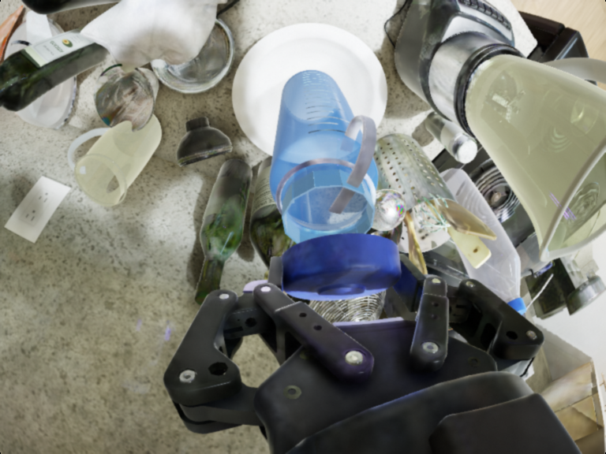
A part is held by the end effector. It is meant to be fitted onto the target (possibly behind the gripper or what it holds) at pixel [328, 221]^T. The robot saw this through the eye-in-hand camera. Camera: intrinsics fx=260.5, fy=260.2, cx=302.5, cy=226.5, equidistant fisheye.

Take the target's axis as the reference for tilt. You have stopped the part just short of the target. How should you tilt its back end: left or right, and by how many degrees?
Right, 3°
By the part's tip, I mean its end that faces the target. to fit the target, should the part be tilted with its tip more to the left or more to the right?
left
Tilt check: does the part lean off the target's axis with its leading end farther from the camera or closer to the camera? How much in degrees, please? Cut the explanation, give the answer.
closer, 14°
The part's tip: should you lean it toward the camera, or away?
away
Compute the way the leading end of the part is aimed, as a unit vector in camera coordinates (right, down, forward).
[-0.02, -0.88, 0.47]
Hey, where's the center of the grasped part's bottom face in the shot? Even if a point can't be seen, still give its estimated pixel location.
(340, 257)
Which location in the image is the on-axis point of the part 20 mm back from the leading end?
(342, 288)
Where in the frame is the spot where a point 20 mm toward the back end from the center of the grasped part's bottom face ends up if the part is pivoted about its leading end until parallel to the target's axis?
(344, 285)
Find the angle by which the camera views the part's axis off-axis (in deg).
69°
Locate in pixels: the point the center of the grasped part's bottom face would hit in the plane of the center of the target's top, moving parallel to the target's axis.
(334, 220)
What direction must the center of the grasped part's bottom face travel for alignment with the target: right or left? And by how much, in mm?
left, 4.1 mm
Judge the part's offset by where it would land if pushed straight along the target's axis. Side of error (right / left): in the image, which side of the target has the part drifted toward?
Right
